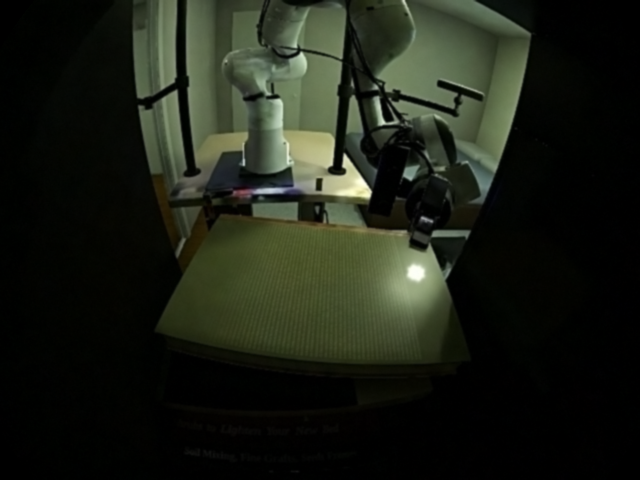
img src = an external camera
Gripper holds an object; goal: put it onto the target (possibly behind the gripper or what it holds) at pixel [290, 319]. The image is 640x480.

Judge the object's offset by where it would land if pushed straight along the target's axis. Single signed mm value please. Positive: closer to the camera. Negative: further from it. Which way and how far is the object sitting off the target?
-19.1
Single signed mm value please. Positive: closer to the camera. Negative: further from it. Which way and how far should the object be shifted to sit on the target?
19.1
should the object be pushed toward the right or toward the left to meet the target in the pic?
toward the left
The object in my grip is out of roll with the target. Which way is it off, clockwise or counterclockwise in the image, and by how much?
Clockwise, by 9.0°.
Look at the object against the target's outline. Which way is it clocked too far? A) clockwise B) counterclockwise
A
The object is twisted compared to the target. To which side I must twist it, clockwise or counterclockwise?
Counterclockwise
